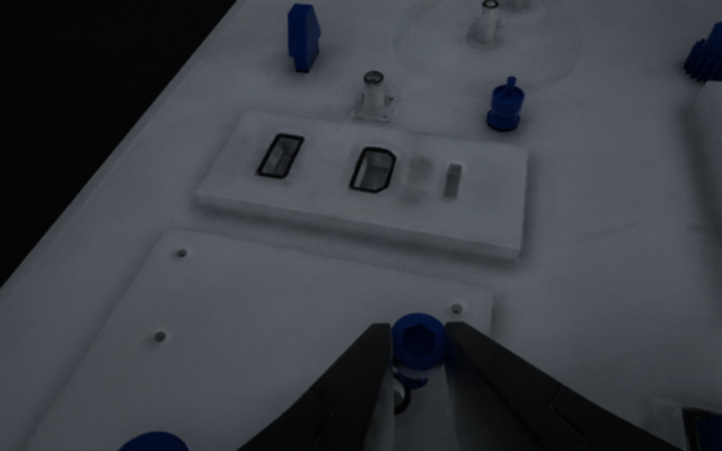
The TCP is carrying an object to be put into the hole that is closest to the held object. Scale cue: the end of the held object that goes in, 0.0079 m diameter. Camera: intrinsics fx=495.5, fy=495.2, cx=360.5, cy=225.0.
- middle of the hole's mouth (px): (387, 392)
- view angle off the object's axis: 14 degrees
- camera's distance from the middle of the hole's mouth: 13.8 cm
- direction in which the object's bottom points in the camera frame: [0.05, 0.51, 0.86]
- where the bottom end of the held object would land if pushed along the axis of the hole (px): (412, 384)

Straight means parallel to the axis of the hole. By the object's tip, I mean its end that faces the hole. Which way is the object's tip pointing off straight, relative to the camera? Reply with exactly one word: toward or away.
away

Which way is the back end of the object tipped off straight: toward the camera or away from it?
The back end is tipped toward the camera.

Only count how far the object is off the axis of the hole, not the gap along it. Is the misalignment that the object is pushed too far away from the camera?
Yes

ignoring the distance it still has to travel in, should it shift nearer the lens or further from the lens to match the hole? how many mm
nearer the lens, 2.7 mm

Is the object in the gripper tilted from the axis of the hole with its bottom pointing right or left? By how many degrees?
1 degree left

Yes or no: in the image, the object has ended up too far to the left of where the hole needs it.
No

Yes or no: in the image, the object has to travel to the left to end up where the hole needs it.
Yes
